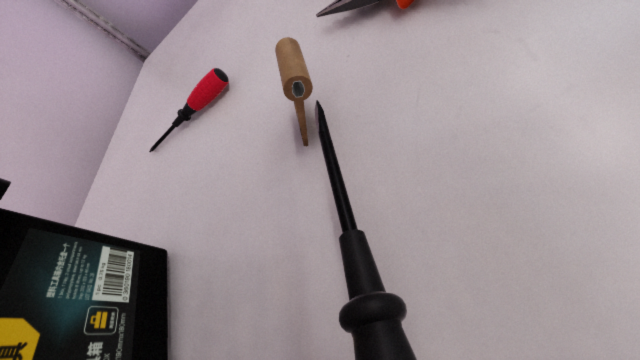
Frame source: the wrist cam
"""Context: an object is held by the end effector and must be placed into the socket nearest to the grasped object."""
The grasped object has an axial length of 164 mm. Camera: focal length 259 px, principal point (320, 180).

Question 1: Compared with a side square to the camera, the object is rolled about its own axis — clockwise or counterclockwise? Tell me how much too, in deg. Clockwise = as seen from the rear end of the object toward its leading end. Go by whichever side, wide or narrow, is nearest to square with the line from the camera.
24° clockwise
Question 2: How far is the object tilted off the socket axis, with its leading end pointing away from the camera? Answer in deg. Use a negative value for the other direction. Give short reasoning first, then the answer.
If it were straight, the object would be seen about 38° from end-on
It's seen about 34° from end-on
Its rear end leans 38 - 34 = 4° towards the camera, so its leading end points away from the camera
Answer: +4
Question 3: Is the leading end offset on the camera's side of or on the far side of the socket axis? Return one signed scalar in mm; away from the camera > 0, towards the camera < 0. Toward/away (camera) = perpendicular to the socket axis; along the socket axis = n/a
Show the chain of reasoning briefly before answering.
Leading end at (316, 104), socket at (298, 89)
Gap along the axis ≈ 27.3 mm
Pushed straight in, it lands at (306, 72)
Its miss has a component of 13.6 px towards the camera
Scale that way ≈ 1.72 px/mm
Offset = 13.6 / 1.72 = 7.9 mm
Answer: -7.9
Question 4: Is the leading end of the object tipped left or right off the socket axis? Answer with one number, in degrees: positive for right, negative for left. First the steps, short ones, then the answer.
Leading end at (316, 104)
50 mm back along its center line: (339, 190)
If it were straight, that would be at (344, 195)
The difference has a component of 4.3 px left
At about 3.03 px/mm, that's 4.3 / 3.03 = 1.4 mm
Its rear end leans asin(1.4 / 50) = 2° that way, so its leading end points right
Answer: +2
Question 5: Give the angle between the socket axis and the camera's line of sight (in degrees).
34
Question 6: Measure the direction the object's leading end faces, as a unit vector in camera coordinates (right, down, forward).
[-0.16, -0.74, 0.65]
